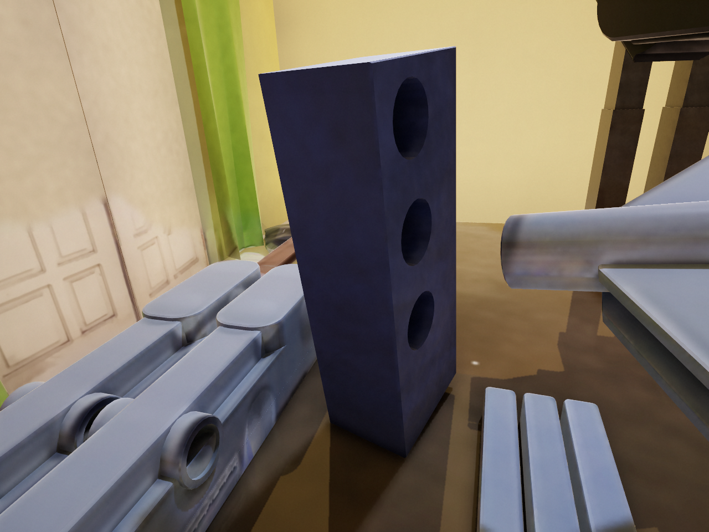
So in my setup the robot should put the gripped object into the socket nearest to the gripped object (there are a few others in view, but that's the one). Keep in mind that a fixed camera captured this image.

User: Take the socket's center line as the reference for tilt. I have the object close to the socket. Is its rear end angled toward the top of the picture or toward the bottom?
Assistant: Top
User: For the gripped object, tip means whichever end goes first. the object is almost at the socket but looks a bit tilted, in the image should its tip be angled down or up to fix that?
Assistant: its tip should be angled up.
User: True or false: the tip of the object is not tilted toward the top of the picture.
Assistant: True
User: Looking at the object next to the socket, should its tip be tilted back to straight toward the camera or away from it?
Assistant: Its tip should be tilted back toward the camera.
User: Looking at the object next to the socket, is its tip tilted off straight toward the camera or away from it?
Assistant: Its tip is tilted off away from the camera.
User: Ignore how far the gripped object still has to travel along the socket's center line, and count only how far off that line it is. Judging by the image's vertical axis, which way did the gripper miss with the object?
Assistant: Down
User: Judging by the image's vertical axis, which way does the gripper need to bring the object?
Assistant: Up
